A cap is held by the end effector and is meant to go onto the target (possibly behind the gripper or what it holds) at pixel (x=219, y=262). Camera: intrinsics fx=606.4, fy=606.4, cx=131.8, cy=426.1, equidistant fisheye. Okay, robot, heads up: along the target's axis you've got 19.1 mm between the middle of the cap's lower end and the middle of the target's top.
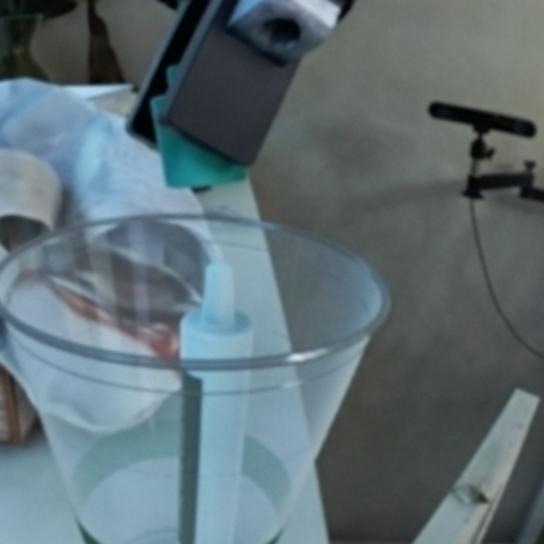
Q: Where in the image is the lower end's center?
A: [206, 184]
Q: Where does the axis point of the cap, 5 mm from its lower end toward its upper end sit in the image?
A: [204, 162]
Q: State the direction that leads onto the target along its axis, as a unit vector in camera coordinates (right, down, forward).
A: [0.02, 0.81, 0.58]
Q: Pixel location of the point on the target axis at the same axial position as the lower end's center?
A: [223, 184]
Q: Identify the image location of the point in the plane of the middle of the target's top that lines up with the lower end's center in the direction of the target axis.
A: [204, 262]
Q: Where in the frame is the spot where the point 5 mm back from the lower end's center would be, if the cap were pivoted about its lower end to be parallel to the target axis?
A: [207, 163]
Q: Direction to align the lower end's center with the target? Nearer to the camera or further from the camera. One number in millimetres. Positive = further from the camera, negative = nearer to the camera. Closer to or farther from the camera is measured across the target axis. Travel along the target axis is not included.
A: +0.6
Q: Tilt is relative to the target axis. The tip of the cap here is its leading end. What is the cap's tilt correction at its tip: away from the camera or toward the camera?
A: The tip needs 10° away from the camera.
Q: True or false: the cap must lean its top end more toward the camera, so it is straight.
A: True
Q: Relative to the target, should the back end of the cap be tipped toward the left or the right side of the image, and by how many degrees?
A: Toward the right side, 9 degrees
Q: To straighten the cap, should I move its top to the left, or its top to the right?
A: Top to the right
